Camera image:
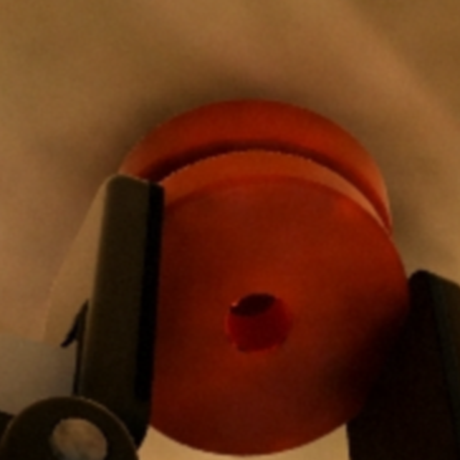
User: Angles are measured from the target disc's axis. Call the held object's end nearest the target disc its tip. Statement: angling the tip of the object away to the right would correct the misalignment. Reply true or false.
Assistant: true

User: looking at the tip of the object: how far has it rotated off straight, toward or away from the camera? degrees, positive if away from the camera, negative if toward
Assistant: +15.2°

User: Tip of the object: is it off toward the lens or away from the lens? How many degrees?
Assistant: Away from the lens, 15.2°
